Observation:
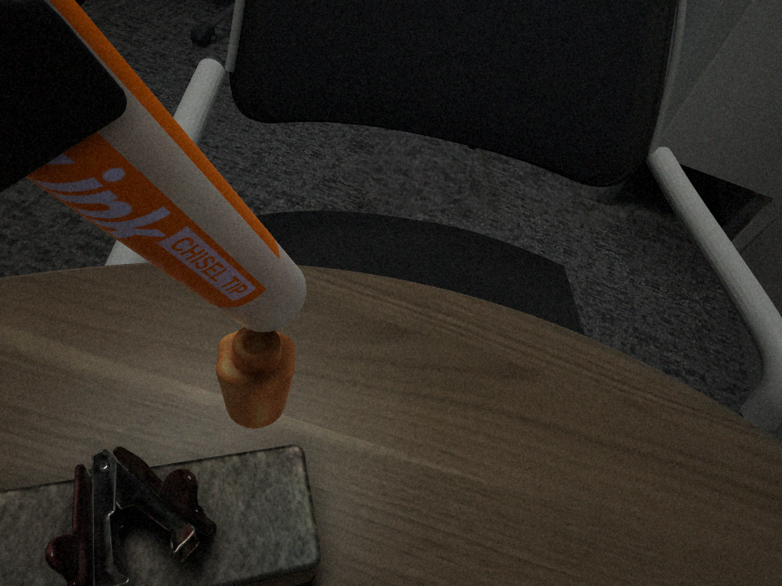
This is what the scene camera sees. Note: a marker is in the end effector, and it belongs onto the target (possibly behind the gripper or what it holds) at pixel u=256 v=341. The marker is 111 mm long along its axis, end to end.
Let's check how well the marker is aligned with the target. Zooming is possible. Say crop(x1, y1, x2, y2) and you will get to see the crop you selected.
crop(100, 140, 390, 430)
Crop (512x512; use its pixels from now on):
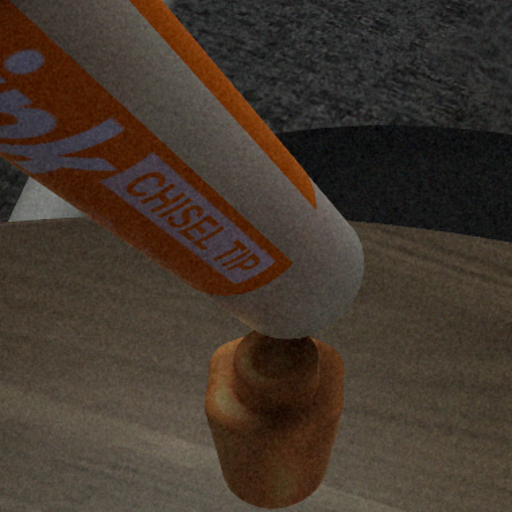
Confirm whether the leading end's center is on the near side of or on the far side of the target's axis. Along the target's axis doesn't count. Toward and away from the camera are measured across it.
Far side
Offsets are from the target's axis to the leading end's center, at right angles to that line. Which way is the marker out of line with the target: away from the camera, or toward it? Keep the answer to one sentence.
It is out of line away from the camera.
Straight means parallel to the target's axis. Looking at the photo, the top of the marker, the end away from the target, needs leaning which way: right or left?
right
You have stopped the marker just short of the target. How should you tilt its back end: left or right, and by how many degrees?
Right, 24°
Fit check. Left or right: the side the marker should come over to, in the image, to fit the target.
Left
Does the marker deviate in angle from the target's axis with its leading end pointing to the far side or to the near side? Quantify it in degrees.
Far side, 17°
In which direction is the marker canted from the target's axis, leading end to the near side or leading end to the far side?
Far side
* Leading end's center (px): (297, 272)
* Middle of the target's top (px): (276, 355)
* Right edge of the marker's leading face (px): (365, 263)
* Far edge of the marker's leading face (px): (291, 211)
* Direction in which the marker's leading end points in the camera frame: [0.18, 0.36, 0.92]
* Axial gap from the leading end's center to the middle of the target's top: 11 mm
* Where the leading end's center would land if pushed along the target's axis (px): (295, 325)
